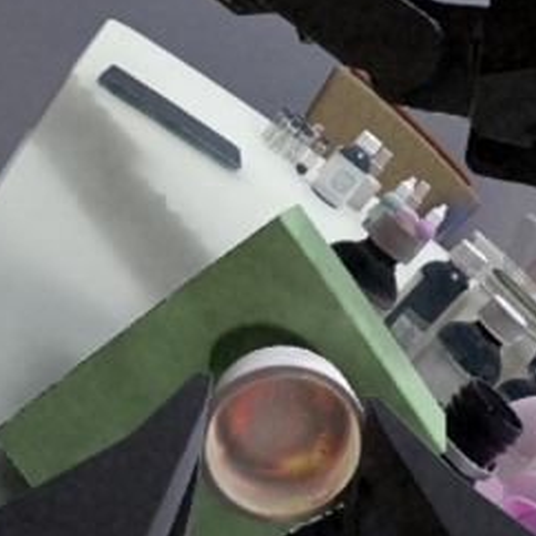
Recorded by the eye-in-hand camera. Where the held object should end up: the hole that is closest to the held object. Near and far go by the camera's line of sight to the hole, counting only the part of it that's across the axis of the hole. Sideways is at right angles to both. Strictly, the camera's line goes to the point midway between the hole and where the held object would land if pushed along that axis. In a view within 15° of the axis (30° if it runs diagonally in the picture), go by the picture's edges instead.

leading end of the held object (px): [281, 416]
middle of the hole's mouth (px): [262, 390]
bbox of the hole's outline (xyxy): [195, 322, 333, 454]
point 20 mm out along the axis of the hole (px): [237, 429]
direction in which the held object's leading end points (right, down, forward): [0.02, -0.22, 0.98]
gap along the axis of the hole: 17 mm
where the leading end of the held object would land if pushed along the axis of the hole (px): [298, 383]
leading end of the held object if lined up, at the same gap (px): [241, 423]

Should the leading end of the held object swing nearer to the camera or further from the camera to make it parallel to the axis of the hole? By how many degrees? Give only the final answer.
nearer, 10 deg

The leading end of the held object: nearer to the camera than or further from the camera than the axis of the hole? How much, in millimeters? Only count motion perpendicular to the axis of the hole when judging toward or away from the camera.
nearer, 6 mm

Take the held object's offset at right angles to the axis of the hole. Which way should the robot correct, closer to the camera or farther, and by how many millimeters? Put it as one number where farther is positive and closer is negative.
+6 mm

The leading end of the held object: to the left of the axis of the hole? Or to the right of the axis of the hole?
right

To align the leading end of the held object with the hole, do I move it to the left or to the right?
left

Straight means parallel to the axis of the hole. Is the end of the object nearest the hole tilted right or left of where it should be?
left

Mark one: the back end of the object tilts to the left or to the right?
right
